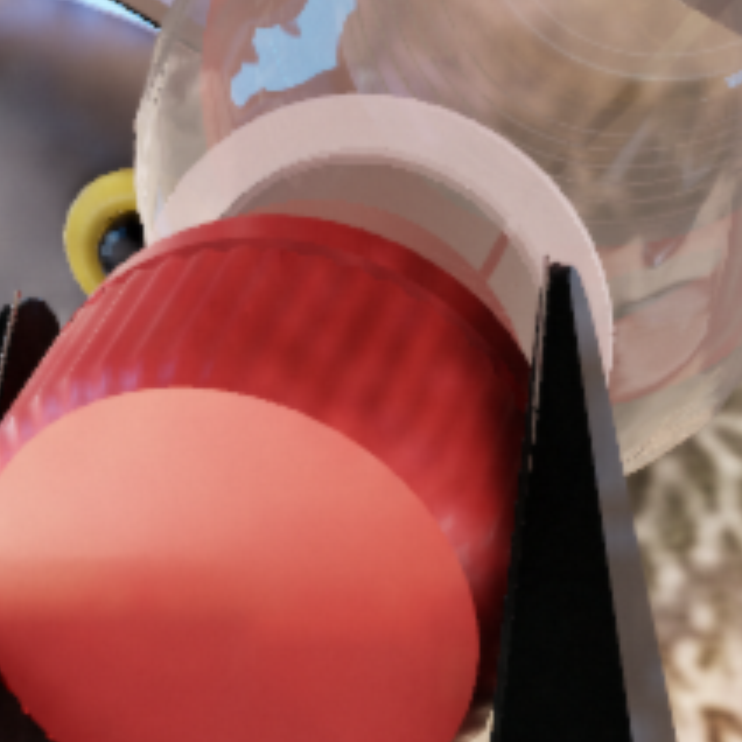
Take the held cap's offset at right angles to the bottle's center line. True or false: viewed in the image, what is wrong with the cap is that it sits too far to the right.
True

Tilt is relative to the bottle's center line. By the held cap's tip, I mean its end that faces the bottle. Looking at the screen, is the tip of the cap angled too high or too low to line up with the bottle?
Too high
